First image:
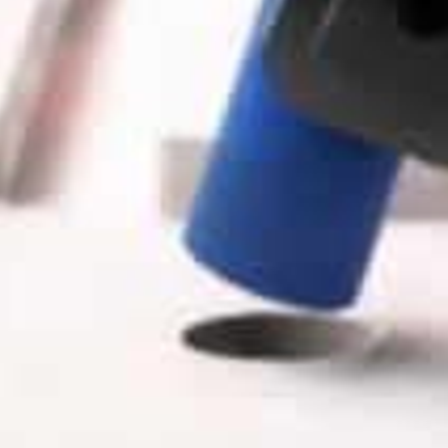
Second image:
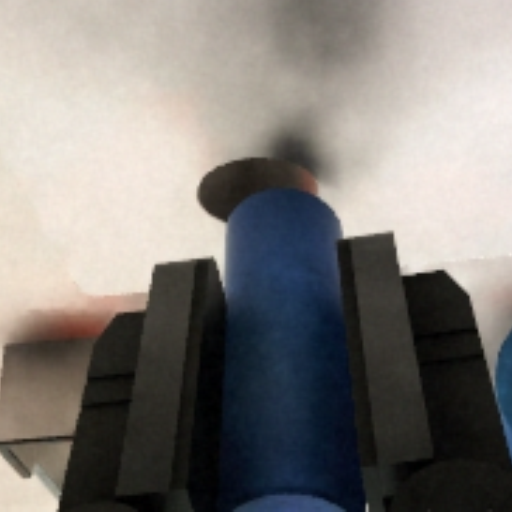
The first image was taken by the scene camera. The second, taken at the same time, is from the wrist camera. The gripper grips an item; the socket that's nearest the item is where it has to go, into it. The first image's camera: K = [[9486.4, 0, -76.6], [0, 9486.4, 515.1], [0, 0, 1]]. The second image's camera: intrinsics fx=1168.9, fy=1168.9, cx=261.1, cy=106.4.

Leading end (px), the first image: (266, 276)
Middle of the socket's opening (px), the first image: (282, 335)
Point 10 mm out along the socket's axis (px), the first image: (281, 220)
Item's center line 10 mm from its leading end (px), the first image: (303, 168)
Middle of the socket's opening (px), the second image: (257, 194)
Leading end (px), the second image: (284, 232)
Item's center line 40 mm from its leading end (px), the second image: (288, 467)
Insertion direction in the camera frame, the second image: [-0.02, -0.78, 0.62]
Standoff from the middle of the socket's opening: 6.0 mm
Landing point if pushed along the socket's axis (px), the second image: (282, 196)
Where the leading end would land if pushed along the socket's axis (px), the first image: (267, 345)

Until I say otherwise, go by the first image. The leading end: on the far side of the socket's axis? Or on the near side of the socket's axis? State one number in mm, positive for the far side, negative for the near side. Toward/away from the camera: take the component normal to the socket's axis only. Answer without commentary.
-3.3

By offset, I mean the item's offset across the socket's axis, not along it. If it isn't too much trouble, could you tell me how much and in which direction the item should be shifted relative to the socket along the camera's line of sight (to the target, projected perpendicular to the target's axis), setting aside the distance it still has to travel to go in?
3.3 mm away from the camera

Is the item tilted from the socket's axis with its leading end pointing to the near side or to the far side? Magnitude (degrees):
Far side, 2.8 degrees

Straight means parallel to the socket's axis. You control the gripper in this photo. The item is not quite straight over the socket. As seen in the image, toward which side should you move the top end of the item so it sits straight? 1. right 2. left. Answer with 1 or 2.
2

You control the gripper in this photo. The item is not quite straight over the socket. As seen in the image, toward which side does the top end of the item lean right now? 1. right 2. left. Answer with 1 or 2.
1

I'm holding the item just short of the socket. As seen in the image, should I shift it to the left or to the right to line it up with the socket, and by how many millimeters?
To the right, 1.3 mm
